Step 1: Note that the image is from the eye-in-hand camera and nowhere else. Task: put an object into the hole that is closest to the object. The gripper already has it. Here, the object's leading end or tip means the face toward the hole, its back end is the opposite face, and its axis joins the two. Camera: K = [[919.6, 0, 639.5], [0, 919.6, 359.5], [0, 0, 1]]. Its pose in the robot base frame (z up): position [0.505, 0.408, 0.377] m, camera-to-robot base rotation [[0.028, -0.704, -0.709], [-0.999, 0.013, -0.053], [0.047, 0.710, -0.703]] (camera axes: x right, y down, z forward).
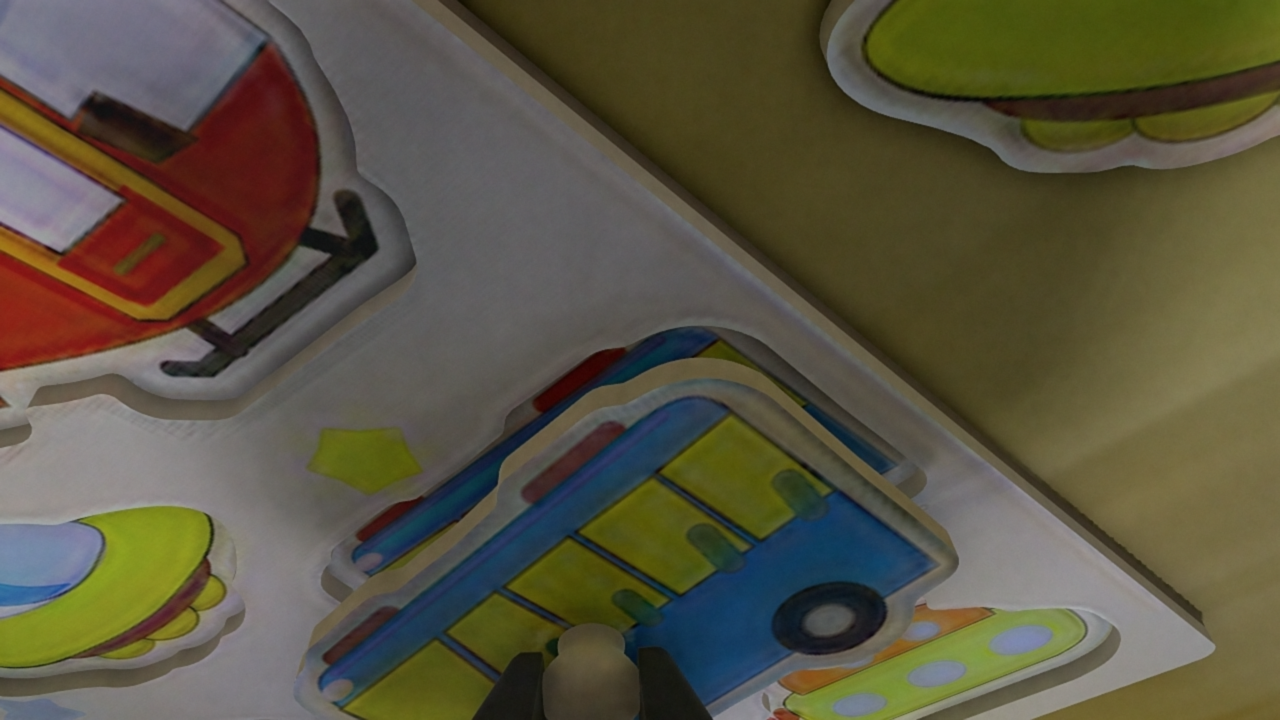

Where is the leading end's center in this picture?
(595, 627)
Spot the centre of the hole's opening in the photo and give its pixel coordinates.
(594, 551)
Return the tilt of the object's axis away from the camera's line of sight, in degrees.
52
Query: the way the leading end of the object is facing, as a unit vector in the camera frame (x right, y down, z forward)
[-0.05, -0.59, 0.81]
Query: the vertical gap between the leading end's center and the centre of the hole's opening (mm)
12.7
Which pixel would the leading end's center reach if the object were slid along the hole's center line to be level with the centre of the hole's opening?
(594, 540)
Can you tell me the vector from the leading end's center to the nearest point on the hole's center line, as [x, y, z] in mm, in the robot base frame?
[-2.6, 0.0, 0.0]
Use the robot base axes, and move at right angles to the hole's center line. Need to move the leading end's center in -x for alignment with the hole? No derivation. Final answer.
Yes
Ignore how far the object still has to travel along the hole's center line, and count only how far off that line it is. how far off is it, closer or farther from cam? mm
closer, 2.6 mm
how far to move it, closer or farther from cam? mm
farther, 2.6 mm
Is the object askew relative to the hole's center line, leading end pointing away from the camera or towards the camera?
Away
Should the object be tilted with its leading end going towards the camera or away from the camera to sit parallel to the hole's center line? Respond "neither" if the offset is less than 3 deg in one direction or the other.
Towards
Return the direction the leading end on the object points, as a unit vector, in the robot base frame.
[-0.16, 0.00, -0.99]
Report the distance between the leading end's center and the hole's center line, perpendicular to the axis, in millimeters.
2.6
